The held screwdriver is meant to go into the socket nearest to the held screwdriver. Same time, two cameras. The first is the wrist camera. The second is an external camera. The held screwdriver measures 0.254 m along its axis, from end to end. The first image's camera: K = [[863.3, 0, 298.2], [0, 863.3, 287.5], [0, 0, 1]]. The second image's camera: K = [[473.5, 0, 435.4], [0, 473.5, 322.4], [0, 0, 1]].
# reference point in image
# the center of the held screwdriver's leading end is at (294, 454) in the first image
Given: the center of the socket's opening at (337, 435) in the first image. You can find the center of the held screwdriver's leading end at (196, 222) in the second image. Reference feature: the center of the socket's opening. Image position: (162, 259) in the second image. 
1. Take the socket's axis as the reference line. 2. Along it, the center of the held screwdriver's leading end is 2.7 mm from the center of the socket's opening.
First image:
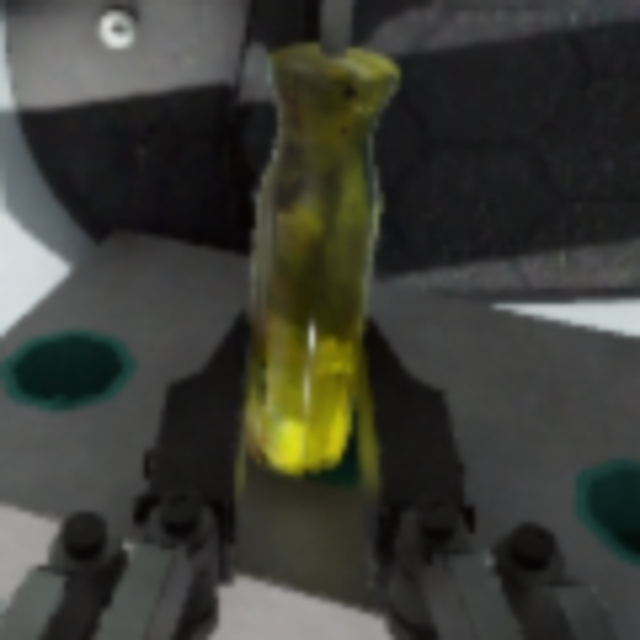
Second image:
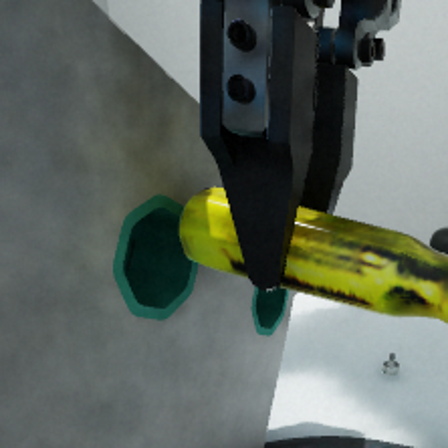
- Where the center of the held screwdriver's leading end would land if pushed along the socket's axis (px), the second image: (187, 221)
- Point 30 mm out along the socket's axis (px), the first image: (348, 326)
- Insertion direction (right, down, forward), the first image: [-0.06, 0.85, 0.53]
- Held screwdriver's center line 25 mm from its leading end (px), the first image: (303, 354)
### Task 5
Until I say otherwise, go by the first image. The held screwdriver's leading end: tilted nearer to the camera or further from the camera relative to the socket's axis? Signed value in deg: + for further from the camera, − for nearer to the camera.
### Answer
-6
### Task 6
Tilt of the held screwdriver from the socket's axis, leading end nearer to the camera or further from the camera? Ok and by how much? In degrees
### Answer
6° nearer
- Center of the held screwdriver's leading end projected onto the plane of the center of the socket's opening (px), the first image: (293, 463)
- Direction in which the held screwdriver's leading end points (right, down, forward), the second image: [-0.96, -0.27, 0.08]
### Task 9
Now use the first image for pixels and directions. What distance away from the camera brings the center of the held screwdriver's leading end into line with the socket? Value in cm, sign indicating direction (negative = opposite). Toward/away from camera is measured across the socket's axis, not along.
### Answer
1.1
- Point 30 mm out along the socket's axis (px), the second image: (270, 277)
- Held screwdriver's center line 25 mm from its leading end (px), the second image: (280, 246)
